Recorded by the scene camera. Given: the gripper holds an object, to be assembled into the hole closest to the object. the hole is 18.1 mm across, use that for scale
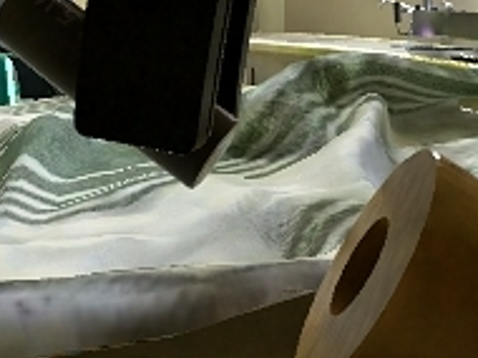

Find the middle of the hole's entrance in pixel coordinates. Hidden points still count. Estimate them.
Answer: (358,265)

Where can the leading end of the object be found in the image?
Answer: (219,158)

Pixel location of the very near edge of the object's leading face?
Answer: (215,154)

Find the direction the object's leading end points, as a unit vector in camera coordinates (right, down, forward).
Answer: [0.81, 0.58, 0.13]

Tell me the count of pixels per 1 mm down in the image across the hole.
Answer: 6.2

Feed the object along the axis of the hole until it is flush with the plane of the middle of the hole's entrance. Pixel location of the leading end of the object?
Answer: (363,240)

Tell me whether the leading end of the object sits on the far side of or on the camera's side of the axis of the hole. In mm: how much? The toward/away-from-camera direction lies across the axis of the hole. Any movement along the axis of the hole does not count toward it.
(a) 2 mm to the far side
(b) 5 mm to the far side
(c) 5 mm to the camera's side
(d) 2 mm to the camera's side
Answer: b

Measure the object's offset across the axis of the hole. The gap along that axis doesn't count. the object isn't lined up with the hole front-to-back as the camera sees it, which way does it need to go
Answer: forward, toward the camera

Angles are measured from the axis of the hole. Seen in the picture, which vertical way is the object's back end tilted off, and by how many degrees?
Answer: Up, 6°

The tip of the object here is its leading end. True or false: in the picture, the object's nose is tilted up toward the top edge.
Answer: False

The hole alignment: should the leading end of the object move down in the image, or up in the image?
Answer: Down

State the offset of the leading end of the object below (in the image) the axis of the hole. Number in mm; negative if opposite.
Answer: -4
